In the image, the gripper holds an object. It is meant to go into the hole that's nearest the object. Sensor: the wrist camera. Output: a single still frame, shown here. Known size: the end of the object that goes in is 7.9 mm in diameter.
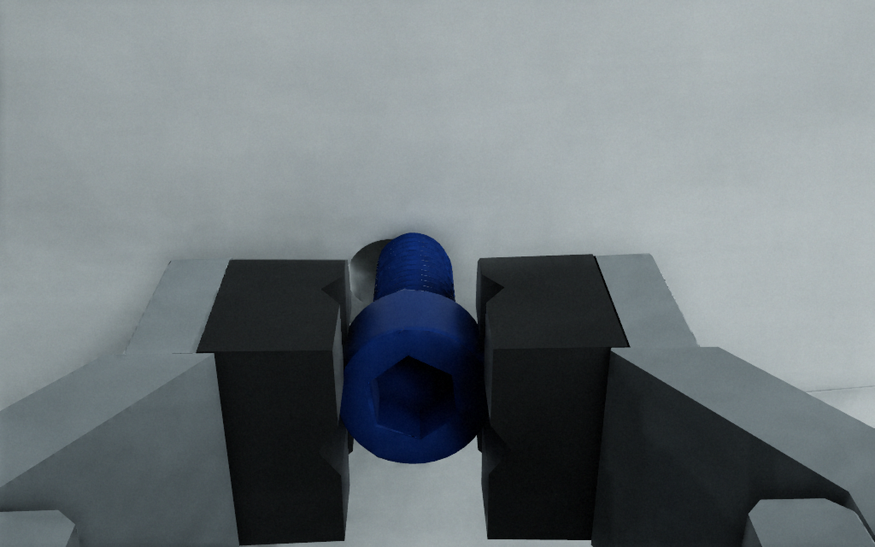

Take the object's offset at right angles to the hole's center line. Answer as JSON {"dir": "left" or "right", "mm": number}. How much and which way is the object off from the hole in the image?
{"dir": "right", "mm": 3}

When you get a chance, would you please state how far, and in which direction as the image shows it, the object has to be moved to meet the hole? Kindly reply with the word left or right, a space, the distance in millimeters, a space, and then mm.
left 3 mm

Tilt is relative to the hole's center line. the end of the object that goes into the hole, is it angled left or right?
right

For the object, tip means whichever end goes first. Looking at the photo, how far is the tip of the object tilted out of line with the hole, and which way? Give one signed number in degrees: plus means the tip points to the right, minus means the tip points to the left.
4°

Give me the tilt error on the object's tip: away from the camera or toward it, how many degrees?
Away from the camera, 13°

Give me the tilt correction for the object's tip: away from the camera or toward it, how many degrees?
Toward the camera, 13°

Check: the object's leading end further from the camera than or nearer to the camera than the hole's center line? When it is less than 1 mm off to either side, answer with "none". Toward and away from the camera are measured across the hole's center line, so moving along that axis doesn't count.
Nearer

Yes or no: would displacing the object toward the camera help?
No
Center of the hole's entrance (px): (388, 275)
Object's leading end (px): (414, 268)
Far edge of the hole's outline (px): (394, 307)
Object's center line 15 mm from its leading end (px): (414, 329)
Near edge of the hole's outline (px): (382, 241)
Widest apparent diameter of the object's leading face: 75 px
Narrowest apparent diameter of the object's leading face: 69 px
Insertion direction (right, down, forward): [-0.13, -0.57, 0.81]
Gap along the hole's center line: 1 mm
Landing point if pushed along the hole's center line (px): (412, 260)
